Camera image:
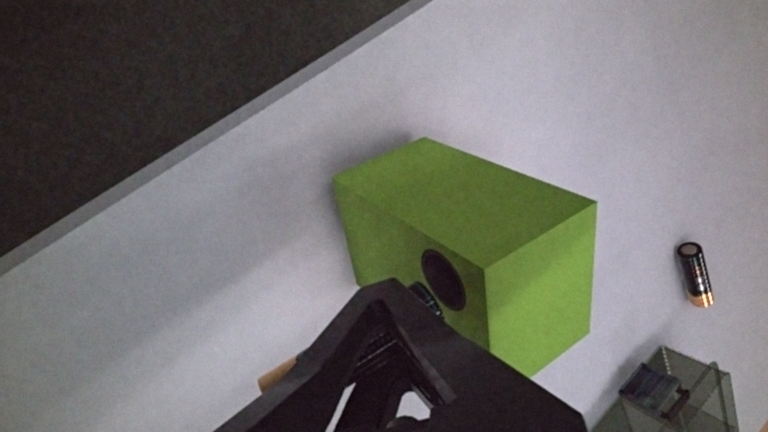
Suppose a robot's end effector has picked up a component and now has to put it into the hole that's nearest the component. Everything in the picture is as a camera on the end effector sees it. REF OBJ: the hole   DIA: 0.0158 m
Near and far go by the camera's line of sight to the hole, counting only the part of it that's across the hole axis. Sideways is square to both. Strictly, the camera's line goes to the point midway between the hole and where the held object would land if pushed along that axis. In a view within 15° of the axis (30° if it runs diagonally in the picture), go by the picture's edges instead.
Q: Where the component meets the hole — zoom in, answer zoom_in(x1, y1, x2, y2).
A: zoom_in(360, 240, 490, 370)
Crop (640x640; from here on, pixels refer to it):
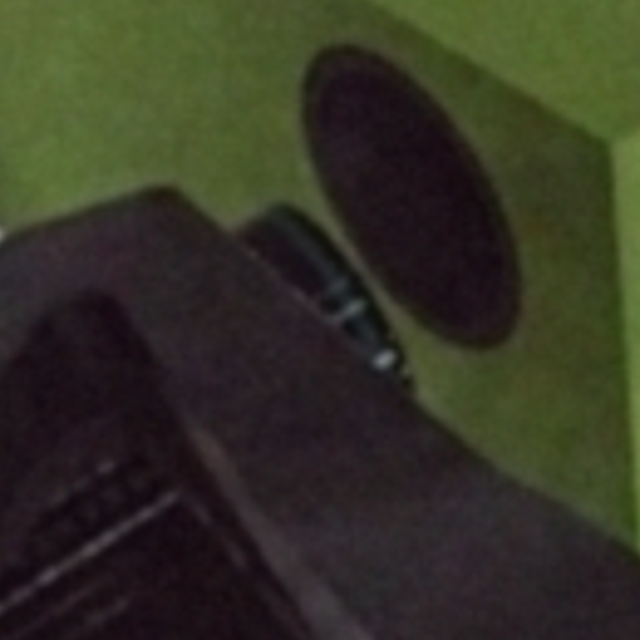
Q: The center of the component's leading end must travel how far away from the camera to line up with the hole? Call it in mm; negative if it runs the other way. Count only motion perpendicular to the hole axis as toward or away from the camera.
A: -3
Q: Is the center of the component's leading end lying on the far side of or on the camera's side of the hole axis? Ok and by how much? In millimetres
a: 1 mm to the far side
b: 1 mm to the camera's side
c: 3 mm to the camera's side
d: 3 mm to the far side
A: d
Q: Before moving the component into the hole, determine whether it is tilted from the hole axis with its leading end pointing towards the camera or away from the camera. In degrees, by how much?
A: towards, 11°
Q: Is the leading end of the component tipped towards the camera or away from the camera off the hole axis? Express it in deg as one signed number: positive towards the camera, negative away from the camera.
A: 11
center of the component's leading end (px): (349, 304)
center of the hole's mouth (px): (406, 198)
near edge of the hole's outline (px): (464, 161)
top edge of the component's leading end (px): (282, 195)
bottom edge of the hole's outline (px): (482, 323)
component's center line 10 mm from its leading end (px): (198, 399)
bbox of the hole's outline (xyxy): [316, 69, 503, 326]
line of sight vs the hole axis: 63°
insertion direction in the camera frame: [0.82, -0.40, 0.42]
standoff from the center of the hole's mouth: 5 mm
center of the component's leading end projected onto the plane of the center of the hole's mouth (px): (415, 264)
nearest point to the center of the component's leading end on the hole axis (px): (340, 237)
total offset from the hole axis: 5 mm
